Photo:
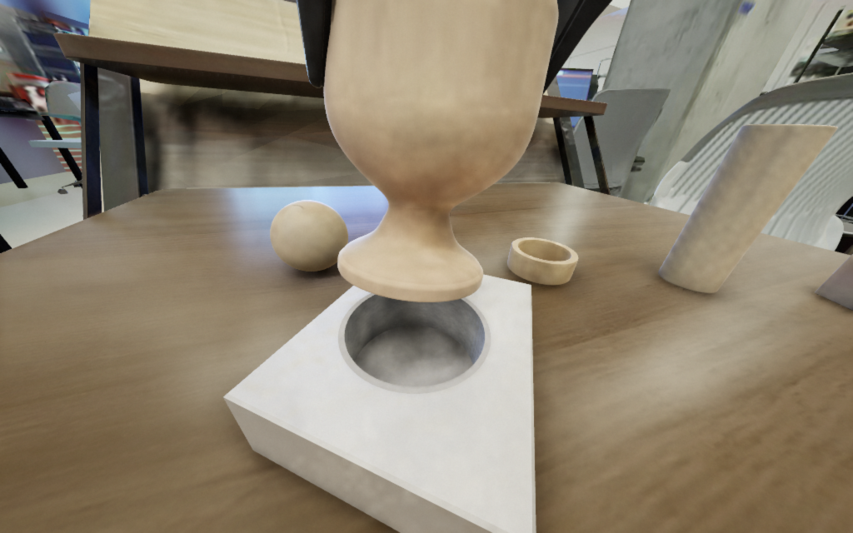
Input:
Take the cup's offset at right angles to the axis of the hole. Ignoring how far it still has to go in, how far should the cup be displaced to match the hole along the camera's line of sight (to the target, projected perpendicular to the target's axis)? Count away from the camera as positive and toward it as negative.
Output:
-2.5 mm
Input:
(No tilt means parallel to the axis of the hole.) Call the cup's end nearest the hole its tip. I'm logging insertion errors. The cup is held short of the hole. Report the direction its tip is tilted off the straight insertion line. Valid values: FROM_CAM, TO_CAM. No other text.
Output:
TO_CAM
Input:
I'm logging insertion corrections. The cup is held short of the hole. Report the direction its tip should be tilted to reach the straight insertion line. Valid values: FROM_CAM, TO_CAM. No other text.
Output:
FROM_CAM
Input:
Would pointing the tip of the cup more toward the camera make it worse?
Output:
Yes
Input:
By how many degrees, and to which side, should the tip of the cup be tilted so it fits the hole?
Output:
5.3° to the right
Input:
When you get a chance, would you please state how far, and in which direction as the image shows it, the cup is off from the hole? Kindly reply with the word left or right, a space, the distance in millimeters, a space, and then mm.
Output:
left 1.9 mm
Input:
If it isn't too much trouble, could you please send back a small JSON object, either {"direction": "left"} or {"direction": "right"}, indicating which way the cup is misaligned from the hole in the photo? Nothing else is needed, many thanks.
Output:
{"direction": "left"}
